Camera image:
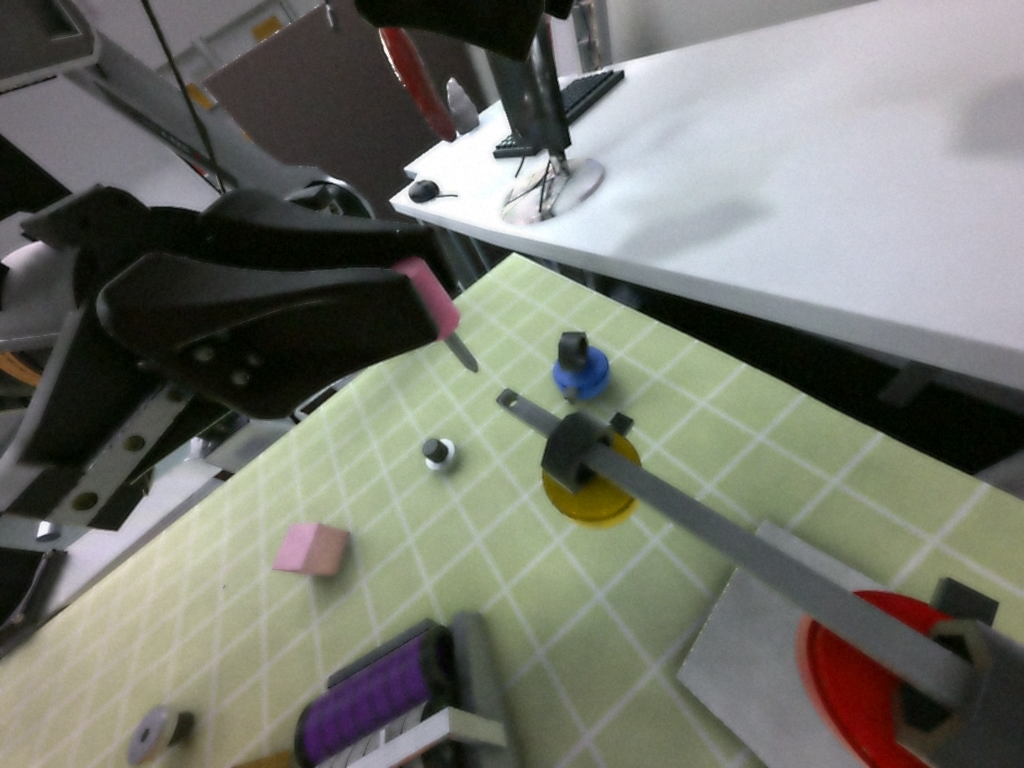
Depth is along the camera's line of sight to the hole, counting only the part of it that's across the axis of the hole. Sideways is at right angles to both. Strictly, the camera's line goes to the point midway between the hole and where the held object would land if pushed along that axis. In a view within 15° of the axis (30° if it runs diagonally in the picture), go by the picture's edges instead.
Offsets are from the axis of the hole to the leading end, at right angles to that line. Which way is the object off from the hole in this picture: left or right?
left
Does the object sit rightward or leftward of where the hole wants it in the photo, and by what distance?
Leftward, 4 mm
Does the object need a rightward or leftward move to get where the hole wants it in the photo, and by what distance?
Rightward, 4 mm
